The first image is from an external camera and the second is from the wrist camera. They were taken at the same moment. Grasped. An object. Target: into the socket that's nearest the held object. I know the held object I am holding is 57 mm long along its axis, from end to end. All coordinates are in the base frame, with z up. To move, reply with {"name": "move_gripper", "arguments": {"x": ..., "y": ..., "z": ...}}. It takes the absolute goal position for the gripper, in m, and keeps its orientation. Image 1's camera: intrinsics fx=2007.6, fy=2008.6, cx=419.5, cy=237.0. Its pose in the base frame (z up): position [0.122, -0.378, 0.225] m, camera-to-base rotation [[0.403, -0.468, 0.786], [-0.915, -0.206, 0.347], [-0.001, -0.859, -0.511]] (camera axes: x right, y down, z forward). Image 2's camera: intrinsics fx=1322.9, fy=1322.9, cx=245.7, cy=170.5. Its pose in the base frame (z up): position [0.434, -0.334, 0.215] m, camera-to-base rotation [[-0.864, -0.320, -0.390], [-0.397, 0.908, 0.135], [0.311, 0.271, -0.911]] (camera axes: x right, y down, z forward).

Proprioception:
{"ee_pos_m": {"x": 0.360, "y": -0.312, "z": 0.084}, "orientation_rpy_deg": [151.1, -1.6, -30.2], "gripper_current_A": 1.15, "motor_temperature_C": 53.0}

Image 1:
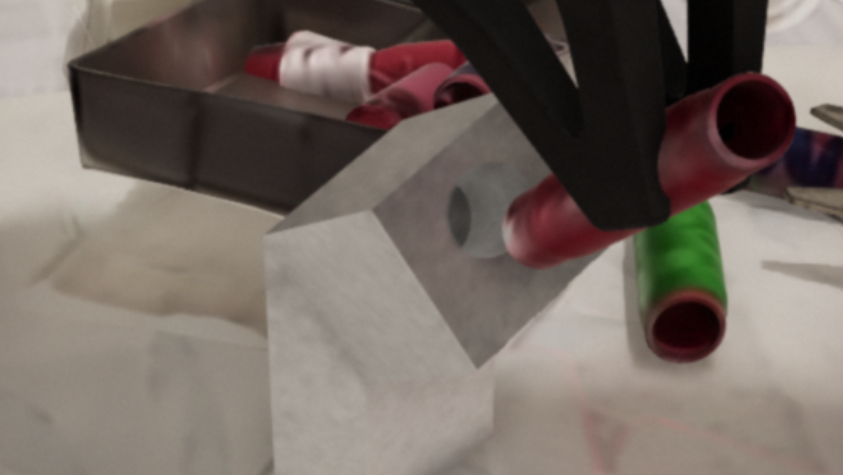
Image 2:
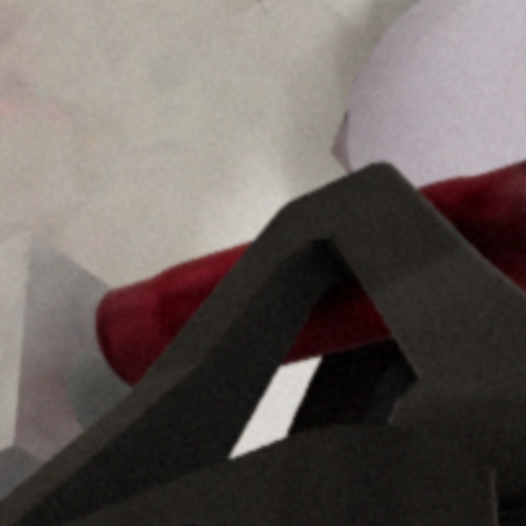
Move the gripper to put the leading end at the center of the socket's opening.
{"name": "move_gripper", "arguments": {"x": 0.360, "y": -0.304, "z": 0.086}}

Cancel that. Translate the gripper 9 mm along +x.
{"name": "move_gripper", "arguments": {"x": 0.369, "y": -0.312, "z": 0.084}}
